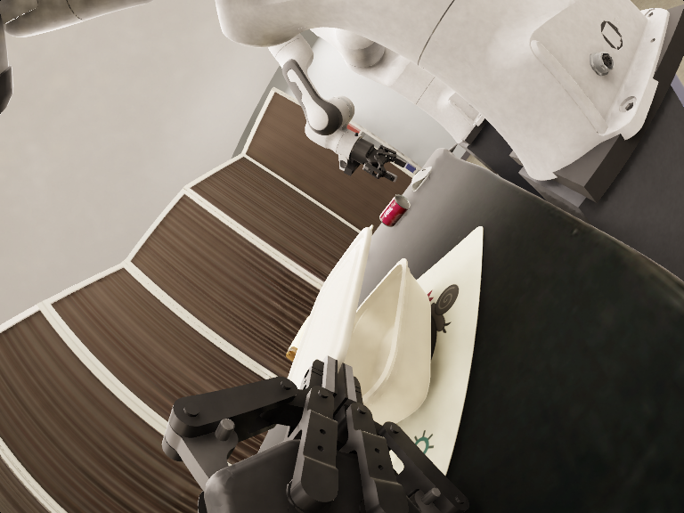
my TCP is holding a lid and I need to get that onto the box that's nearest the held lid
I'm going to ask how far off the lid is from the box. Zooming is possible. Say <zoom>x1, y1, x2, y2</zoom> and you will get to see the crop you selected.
<zoom>180, 163, 530, 513</zoom>
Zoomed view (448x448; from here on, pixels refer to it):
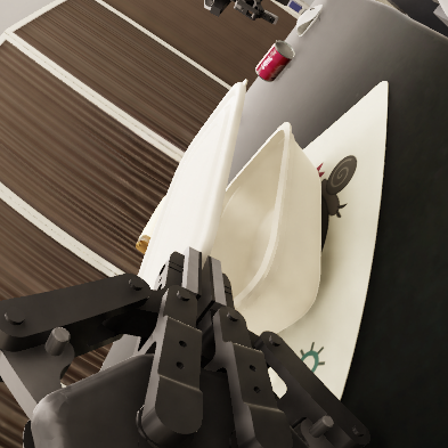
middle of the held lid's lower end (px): (191, 200)
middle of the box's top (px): (232, 223)
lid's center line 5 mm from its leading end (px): (185, 197)
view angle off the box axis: 75 degrees
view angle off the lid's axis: 78 degrees
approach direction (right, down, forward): [0.83, 0.56, 0.05]
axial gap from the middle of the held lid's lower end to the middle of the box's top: 34 mm
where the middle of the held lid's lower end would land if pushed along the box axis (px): (231, 226)
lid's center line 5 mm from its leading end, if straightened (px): (185, 196)

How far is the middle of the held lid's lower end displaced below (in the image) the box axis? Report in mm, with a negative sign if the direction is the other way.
2

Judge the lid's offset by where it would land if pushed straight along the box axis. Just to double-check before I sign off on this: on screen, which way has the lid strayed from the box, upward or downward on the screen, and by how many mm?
Downward, 2 mm

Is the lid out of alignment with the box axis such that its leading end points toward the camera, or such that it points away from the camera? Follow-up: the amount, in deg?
away, 5 degrees

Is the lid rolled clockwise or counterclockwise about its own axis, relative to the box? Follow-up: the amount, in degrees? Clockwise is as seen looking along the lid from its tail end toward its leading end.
clockwise, 8 degrees

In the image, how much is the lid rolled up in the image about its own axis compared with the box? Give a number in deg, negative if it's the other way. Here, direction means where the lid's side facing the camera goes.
-8

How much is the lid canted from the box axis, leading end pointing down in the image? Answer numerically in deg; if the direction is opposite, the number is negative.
-6

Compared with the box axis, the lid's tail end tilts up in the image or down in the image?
down
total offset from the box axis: 2 mm
